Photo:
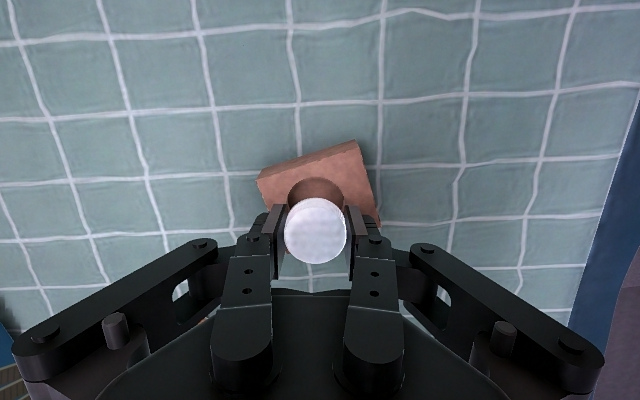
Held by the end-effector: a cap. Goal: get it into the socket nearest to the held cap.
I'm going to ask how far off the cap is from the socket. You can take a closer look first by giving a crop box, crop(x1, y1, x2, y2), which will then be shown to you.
crop(240, 160, 370, 290)
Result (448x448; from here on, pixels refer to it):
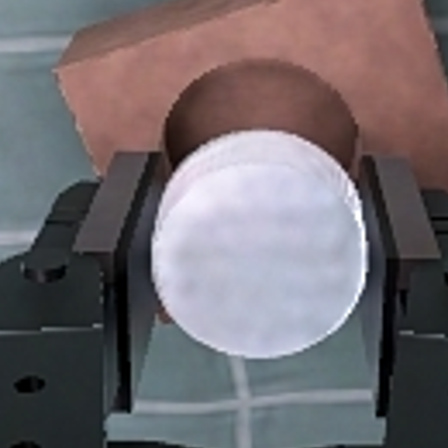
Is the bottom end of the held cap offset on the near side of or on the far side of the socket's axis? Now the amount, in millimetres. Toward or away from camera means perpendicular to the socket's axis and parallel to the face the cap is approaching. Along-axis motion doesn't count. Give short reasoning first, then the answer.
Leading end at [260, 225], socket at [260, 155]
Gap along the axis ≈ 16.4 mm
Pushed straight in, it lands at [261, 180]
Its miss has a component of 25.6 px to the far side
Scale that way ≈ 5.65 px/mm
Offset = 25.6 / 5.65 = 4.5 mm
Answer: Far side, 4.5 mm
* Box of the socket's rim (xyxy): [160, 59, 360, 244]
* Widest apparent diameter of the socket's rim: 201 px
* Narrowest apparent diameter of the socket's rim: 185 px
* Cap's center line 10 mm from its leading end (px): [259, 254]
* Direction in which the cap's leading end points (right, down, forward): [0.00, -0.34, 0.94]
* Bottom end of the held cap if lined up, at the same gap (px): [259, 197]
